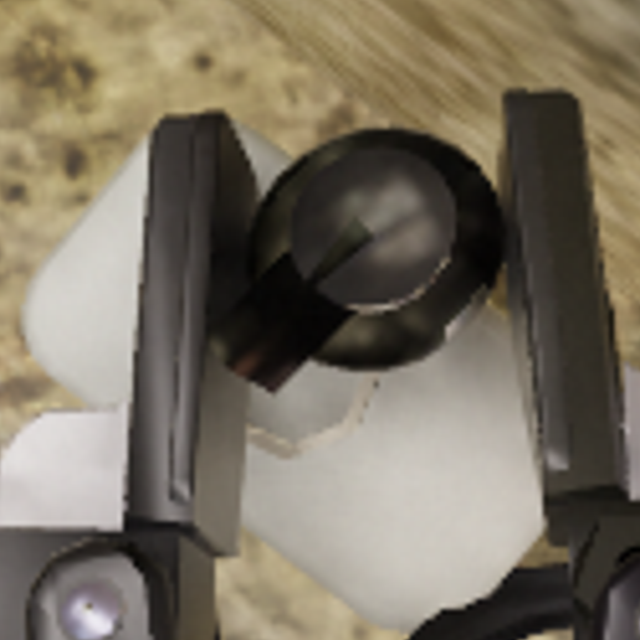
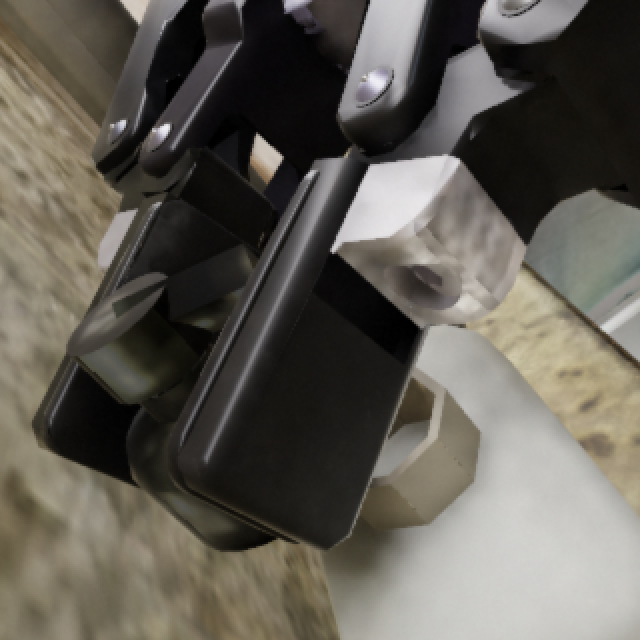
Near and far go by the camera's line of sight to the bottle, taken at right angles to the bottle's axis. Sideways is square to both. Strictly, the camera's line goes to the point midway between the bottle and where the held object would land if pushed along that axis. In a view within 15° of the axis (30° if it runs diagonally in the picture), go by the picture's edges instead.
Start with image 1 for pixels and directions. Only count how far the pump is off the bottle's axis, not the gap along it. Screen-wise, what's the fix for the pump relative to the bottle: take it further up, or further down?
Take it further down on the screen.
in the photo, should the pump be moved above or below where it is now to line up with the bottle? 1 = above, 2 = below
2
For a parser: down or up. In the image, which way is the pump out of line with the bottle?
up
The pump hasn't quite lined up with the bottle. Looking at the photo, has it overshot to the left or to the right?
It has overshot to the right.
